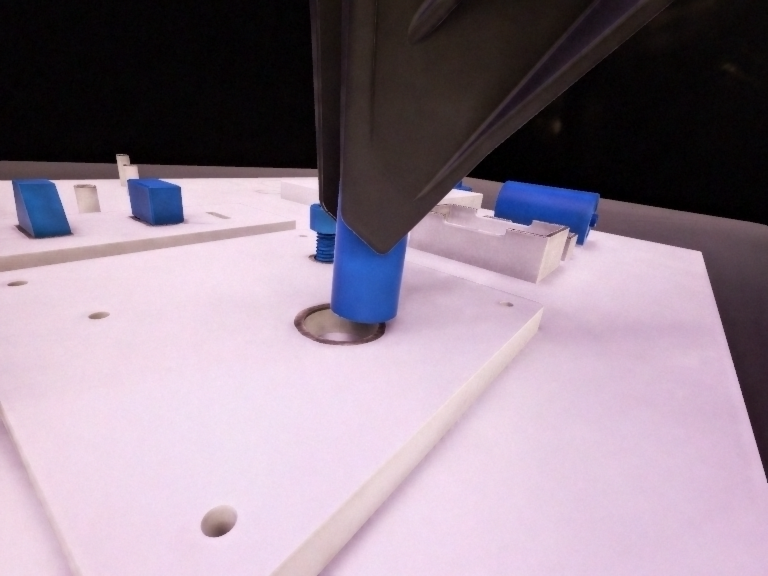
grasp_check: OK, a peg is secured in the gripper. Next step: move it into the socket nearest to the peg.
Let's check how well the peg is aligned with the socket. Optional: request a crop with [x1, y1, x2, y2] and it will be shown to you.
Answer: [280, 200, 480, 400]
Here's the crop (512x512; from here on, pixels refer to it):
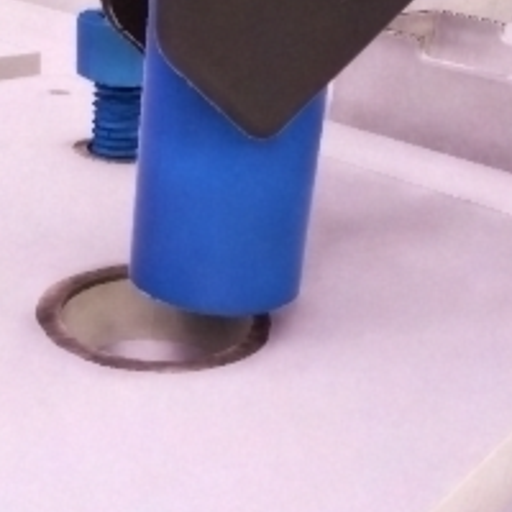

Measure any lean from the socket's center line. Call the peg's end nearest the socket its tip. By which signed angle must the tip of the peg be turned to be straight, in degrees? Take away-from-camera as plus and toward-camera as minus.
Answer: +3°

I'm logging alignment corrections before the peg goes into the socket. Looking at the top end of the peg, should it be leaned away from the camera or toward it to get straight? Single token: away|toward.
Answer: toward

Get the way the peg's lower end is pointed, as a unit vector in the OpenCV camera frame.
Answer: [-0.12, 0.94, 0.31]

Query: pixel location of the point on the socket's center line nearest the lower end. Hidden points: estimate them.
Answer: [158, 284]

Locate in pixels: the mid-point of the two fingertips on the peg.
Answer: [177, 73]

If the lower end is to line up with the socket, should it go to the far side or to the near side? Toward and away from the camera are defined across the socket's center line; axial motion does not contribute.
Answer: Near side

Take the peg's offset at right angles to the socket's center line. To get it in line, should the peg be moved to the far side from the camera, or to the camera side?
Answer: To the camera side, 1.2 mm.

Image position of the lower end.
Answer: [214, 282]

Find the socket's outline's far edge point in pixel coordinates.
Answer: [162, 272]

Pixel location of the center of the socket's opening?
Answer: [157, 312]

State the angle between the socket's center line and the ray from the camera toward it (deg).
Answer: 63 deg
